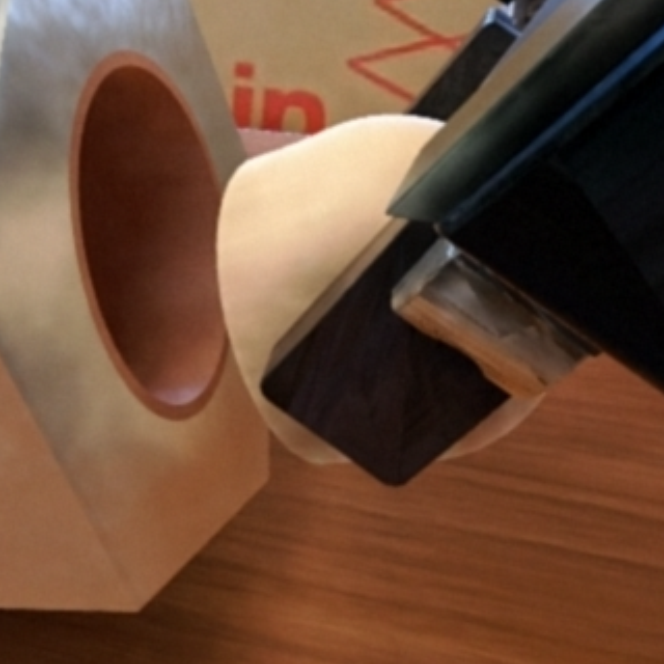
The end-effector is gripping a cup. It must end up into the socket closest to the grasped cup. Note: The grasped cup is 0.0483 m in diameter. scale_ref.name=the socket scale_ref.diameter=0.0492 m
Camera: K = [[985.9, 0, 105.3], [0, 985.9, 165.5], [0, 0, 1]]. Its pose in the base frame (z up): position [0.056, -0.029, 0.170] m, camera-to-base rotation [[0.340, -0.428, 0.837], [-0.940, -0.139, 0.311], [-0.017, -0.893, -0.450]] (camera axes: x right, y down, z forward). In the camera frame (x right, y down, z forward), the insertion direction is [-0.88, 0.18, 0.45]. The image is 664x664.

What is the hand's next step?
Swing the cup's tail end 5° toward the bottom of the picture and 7° away from the viewer, pivoting on its leading end. Move the cup 13.6 mm toward the top of the picture and 15.0 mm toward the viewer. Then slide it straight in.

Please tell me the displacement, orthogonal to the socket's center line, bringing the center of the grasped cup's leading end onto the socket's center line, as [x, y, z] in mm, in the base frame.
[-6.8, 6.6, 17.9]

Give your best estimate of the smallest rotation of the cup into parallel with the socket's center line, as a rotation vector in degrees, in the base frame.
[8, 2, 4]

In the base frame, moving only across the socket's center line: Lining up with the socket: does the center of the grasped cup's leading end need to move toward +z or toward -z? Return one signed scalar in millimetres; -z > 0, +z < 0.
-17.9
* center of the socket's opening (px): (163, 230)
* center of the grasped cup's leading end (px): (295, 305)
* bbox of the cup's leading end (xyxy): [215, 158, 361, 463]
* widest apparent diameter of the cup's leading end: 312 px
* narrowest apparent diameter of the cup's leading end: 132 px
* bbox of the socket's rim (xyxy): [78, 65, 228, 404]
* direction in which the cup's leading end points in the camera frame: [-0.80, 0.26, 0.55]

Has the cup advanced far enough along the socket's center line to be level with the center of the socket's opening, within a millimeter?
no
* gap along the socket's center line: 13.1 mm
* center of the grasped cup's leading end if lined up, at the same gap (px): (248, 216)
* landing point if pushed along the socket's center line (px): (215, 315)
